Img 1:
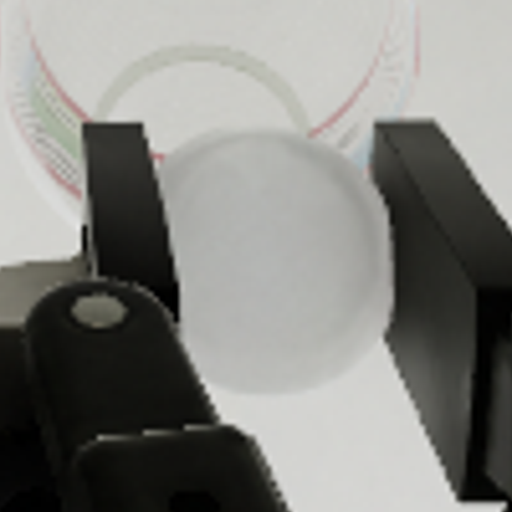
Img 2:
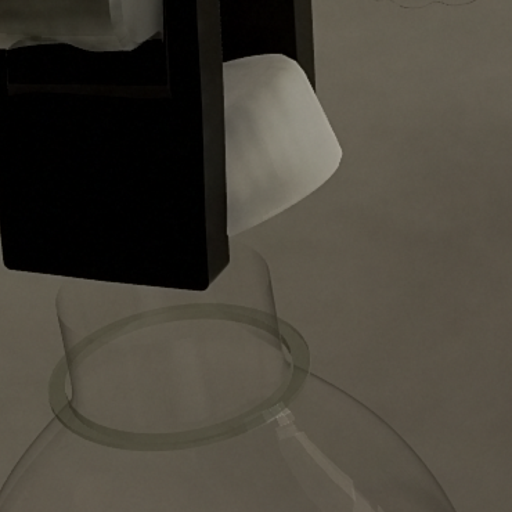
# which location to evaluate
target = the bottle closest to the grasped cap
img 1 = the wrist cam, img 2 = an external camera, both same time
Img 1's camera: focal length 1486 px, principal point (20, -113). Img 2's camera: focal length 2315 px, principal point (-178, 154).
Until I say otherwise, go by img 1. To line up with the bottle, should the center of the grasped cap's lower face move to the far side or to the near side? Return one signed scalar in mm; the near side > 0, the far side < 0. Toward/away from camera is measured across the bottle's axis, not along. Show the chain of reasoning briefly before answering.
Img 1: leading end at (252, 251), bottle at (198, 187)
Img 2: leading end at (214, 208), bottle at (161, 286)
Let g be the gap along the axis, d the offset away from img 1's camera, and s the offset to the right in img 1
s ≈ 5.9 mm
In img 1 it looks 6.7 mm out along the axis: 0.37 g + 0.93 d - 0.04 s = 6.7
In img 2 it looks 7.0 mm out along the axis: 0.87 g - 0.18 d + 0.46 s = 7.0
Solving: g = 6.0 mm, d = 5.1 mm
Answer: 5.1
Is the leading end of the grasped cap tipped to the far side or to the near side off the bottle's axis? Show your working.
Leading end at (252, 251)
10 mm back along its center line: (268, 263)
If it were straight, that would be at (254, 292)
The difference has a component of 27.0 px to the near side
At about 8.96 px/mm, that's 27.0 / 8.96 = 3.0 mm
Its rear end leans asin(3.0 / 10) = 17° that way, so its leading end points to the far side
Answer: Far side
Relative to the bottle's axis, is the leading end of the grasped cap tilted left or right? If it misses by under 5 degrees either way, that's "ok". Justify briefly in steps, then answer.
Leading end at (252, 251)
10 mm back along its center line: (268, 263)
If it were straight, that would be at (254, 292)
The difference has a component of 13.8 px right
At about 9.69 px/mm, that's 13.8 / 9.69 = 1.4 mm
Its rear end leans asin(1.4 / 10) = 8° that way, so its leading end points left
Answer: Left
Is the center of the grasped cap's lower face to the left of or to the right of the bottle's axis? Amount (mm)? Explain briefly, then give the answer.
Leading end at (252, 251), bottle at (198, 187)
Gap along the axis ≈ 6.0 mm
Pushed straight on, it lands at (251, 229)
Its miss has a component of 52.0 px right
Scale that way ≈ 8.77 px/mm
Offset = 52.0 / 8.77 = 5.9 mm
Answer: 5.9 mm right
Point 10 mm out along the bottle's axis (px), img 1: (197, 222)
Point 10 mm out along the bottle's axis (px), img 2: (145, 203)
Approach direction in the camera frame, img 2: [0.22, 0.88, 0.42]
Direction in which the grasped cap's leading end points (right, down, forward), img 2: [0.42, 0.90, 0.14]
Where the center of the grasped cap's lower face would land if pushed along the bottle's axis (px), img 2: (223, 258)
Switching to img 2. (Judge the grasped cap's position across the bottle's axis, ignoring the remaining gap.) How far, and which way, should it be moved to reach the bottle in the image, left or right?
6.8 mm left
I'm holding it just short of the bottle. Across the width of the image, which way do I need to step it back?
To the left.
